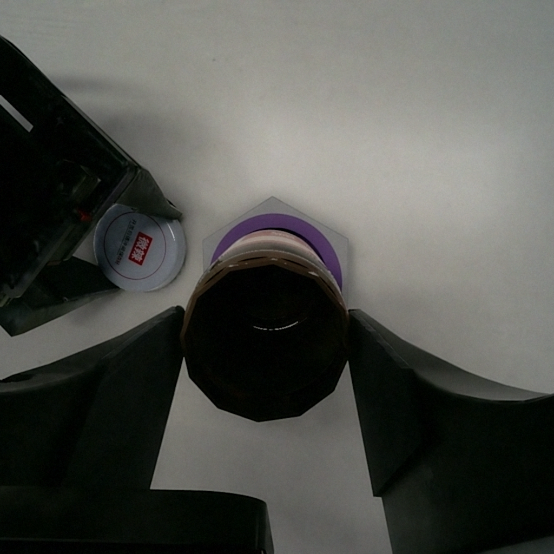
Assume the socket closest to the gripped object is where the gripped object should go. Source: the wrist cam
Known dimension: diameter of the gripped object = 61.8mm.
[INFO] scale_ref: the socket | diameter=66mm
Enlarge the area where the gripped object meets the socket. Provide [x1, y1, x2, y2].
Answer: [130, 160, 400, 430]
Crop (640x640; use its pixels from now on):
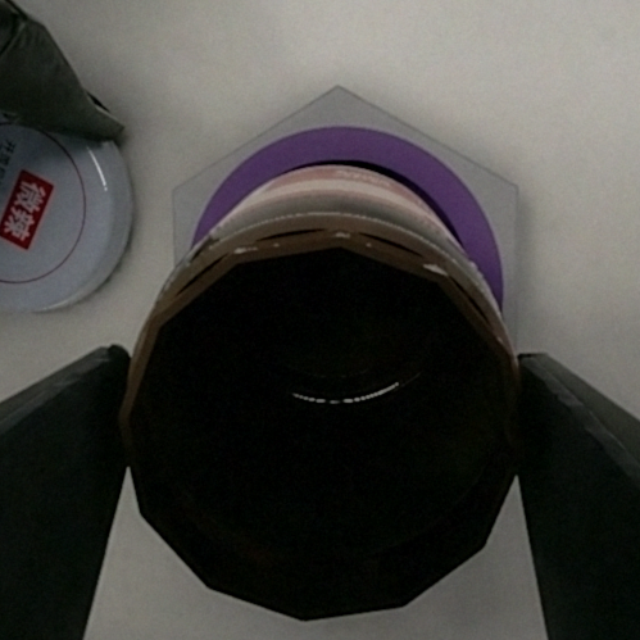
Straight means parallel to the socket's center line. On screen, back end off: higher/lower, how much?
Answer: Lower, 5°
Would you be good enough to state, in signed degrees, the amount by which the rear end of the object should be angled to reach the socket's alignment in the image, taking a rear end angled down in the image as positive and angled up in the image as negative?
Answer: -5°
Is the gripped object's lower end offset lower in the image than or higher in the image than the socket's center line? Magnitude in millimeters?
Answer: Higher, 0.4 mm
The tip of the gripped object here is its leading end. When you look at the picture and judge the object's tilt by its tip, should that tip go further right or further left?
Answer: The tip should go further right.
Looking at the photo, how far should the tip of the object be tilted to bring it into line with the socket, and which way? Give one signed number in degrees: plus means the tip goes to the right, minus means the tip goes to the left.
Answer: 11°
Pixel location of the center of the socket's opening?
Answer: (339, 289)
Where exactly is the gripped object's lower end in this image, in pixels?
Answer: (333, 293)
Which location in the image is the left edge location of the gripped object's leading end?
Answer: (211, 295)
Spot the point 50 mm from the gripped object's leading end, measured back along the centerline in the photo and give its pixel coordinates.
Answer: (328, 348)
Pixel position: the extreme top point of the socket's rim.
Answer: (339, 158)
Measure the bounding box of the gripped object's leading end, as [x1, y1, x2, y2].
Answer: [212, 172, 454, 408]
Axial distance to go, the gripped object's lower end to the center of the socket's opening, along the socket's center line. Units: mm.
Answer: Can't tell exactly when looking along the axis: probably 5 to 29 mm. A look from the side would help.
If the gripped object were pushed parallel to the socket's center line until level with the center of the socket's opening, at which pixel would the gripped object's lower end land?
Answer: (342, 287)
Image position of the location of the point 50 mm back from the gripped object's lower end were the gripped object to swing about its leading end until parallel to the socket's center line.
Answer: (280, 325)
